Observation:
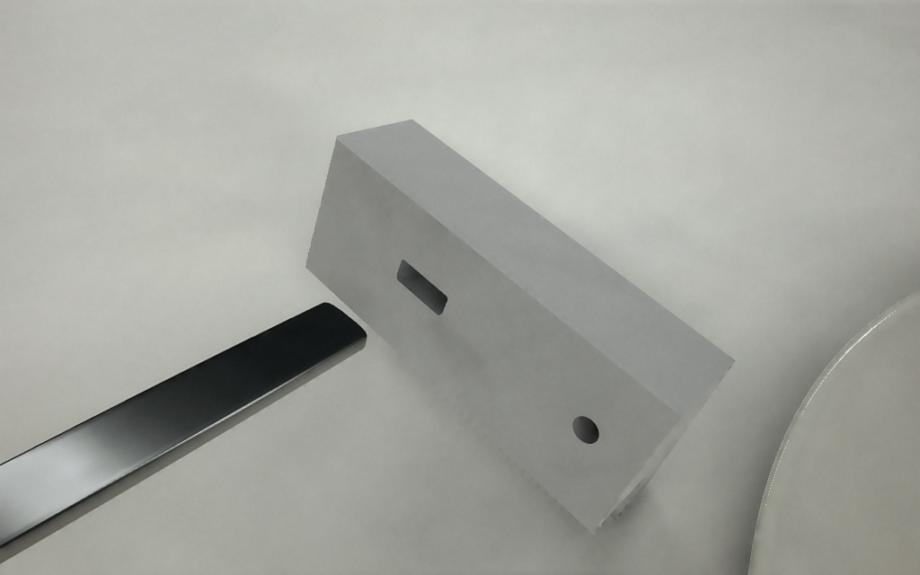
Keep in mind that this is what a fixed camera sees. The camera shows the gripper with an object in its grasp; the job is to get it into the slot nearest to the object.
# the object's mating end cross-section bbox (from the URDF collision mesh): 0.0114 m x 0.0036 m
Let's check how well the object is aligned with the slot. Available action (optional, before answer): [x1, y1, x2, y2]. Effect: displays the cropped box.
[110, 210, 460, 560]
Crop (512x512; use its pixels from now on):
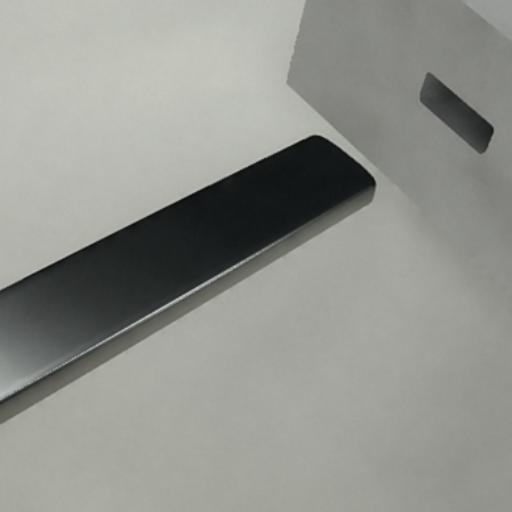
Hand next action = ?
Tilt the object's back end 3.6° up in the image, pivoting on its leading end. Roll it 2.9° clockwise, as seen from its back end. Move the object 3 mm farther from the camera. Then guide it straight in.
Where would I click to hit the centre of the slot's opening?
(455, 113)
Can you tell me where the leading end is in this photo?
(347, 165)
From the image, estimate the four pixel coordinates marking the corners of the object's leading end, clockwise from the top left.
(318, 130), (382, 181), (377, 200), (314, 149)
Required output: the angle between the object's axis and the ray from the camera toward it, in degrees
54.6°
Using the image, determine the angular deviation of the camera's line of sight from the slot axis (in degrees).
47.5°
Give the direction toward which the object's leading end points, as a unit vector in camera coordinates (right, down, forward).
[0.61, -0.37, 0.70]
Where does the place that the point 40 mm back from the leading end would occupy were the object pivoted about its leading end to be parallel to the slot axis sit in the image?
(34, 310)
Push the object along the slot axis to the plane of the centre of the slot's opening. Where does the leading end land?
(467, 109)
